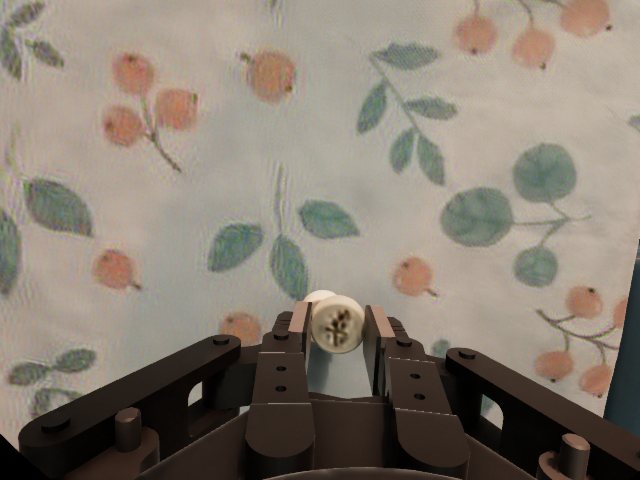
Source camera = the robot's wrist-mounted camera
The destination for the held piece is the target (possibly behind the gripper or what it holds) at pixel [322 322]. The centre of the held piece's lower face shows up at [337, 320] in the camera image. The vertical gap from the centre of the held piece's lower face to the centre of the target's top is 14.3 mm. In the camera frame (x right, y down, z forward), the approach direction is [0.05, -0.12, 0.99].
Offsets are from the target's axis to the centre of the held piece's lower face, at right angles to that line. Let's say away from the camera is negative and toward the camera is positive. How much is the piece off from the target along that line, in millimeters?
+6.9 mm

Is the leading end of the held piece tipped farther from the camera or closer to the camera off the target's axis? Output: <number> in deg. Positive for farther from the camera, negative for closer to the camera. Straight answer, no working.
-3

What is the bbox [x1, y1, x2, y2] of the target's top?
[297, 298, 346, 345]

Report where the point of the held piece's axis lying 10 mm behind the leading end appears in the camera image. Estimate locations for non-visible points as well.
[338, 328]

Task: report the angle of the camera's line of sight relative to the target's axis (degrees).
19°

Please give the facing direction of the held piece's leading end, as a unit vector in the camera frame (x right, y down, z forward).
[0.04, -0.17, 0.98]

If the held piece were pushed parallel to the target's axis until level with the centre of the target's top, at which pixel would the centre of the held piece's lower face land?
[338, 310]
